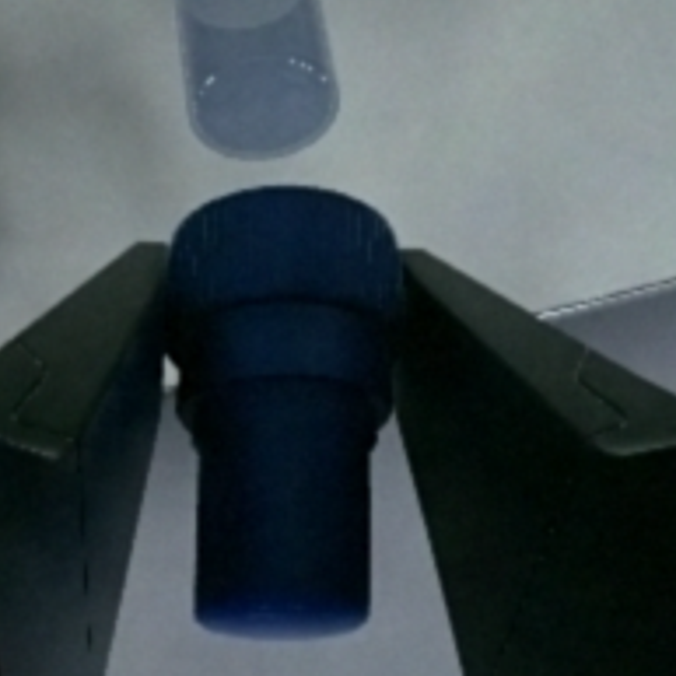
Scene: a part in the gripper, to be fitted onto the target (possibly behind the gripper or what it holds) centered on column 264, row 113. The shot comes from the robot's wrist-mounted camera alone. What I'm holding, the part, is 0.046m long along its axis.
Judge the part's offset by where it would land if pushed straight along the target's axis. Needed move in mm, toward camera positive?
4.4 mm

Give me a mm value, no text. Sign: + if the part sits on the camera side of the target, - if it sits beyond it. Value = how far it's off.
-4.4

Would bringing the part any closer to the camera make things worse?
No

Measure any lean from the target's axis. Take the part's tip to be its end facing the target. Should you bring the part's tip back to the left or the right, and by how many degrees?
The left, 6°
